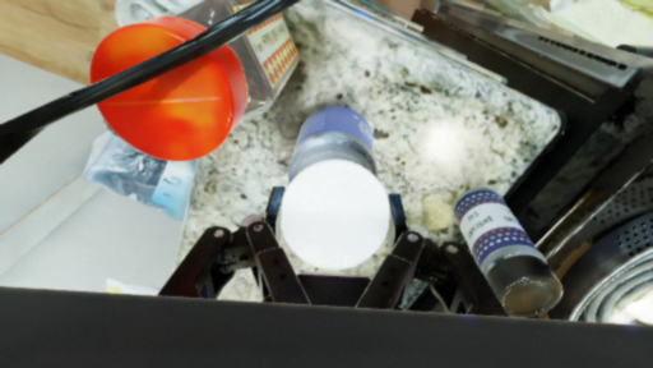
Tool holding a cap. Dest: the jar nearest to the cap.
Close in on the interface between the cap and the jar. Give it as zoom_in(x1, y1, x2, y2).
zoom_in(240, 120, 410, 290)
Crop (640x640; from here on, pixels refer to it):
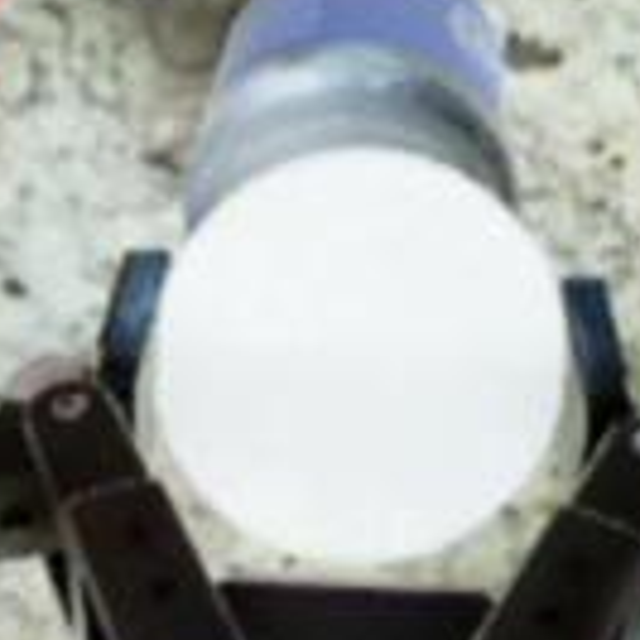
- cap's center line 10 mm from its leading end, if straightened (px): (356, 386)
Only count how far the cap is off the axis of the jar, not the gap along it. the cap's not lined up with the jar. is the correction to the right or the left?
to the left
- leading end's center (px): (358, 348)
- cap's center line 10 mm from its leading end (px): (358, 360)
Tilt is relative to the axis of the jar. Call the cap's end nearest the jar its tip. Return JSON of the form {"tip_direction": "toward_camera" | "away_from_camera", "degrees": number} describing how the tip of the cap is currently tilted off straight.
{"tip_direction": "away_from_camera", "degrees": 26.6}
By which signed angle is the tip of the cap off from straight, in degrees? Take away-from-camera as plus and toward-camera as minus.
+26.6°
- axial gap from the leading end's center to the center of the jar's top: 25.1 mm
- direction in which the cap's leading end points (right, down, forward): [0.02, -0.10, 0.99]
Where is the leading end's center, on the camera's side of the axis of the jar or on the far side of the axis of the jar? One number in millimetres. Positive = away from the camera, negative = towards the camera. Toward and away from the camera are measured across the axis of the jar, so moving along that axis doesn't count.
+0.3
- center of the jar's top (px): (343, 261)
